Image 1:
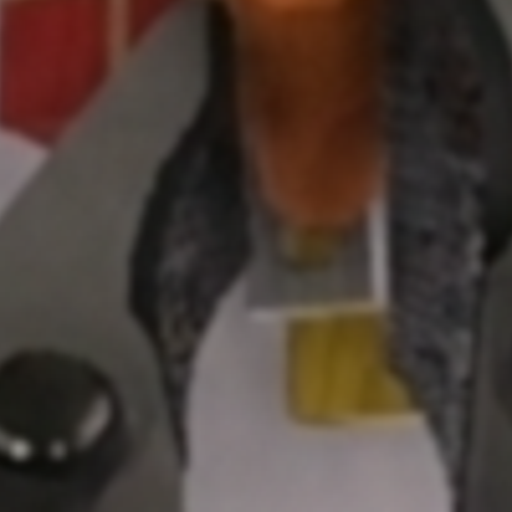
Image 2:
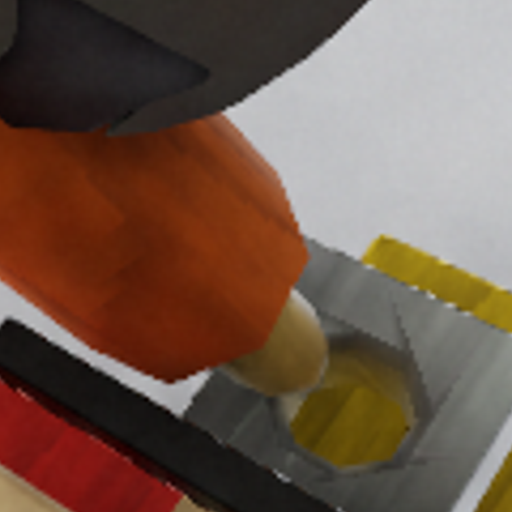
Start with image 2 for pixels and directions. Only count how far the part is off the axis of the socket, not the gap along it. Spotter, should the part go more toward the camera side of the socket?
Yes

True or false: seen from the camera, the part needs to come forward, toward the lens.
True

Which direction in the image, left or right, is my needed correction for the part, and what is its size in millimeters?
Right, 2.5 mm

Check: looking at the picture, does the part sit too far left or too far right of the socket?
Too far left

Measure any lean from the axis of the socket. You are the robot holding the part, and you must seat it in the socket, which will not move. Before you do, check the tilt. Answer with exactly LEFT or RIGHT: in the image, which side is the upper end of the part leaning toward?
LEFT

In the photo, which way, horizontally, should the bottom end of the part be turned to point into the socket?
Left
